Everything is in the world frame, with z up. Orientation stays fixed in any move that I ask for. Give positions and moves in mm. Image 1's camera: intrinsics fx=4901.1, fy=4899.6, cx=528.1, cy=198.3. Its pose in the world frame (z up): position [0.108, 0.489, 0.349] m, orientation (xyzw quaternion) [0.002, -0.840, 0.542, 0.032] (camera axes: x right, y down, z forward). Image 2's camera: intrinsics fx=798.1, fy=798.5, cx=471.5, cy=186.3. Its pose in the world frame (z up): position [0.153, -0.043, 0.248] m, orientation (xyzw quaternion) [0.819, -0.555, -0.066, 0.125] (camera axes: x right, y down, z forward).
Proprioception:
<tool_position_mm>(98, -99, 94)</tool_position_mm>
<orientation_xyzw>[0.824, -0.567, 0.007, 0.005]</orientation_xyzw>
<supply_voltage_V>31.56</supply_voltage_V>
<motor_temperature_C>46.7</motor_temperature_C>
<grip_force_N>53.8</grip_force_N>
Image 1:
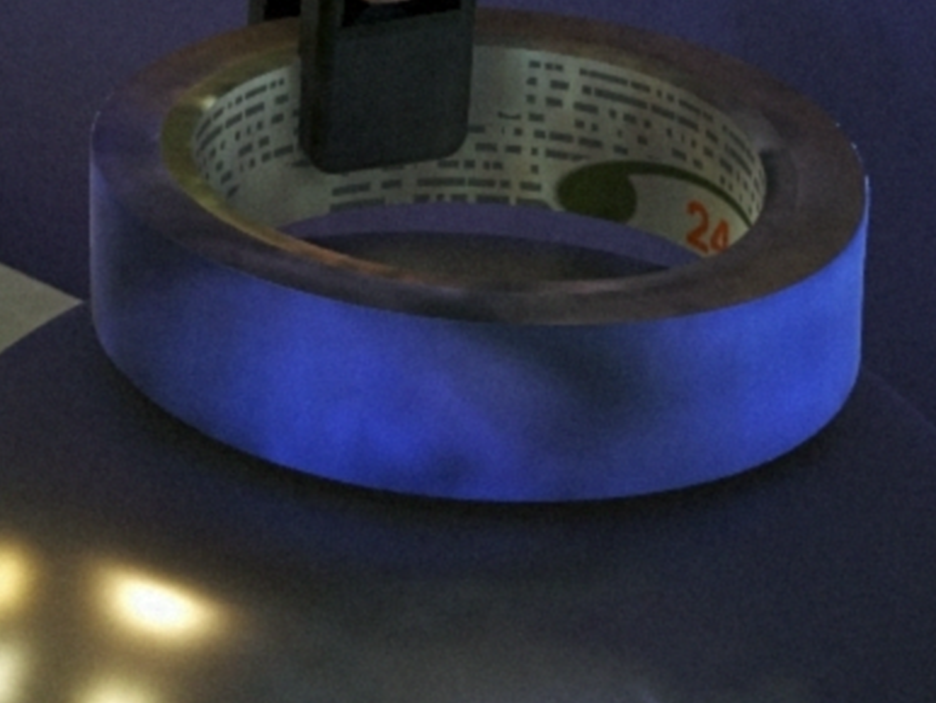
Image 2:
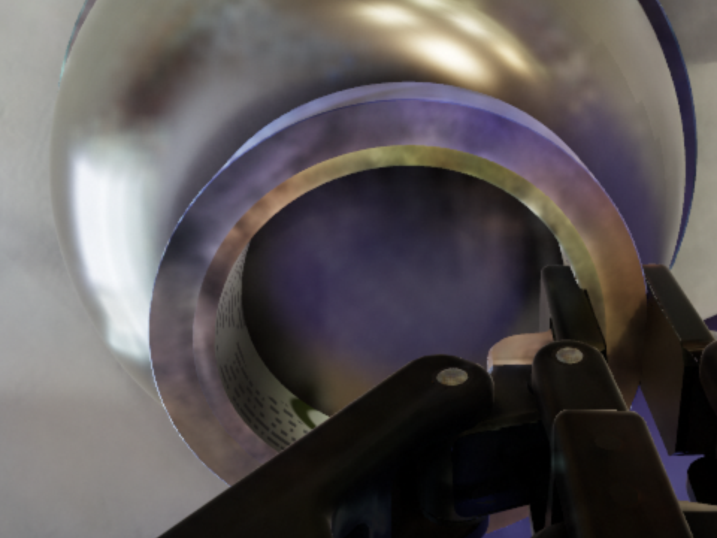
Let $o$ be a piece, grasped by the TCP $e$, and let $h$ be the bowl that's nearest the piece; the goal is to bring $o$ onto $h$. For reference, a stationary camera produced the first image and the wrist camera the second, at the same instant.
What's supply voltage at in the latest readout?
31.56 V
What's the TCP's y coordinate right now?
-99 mm
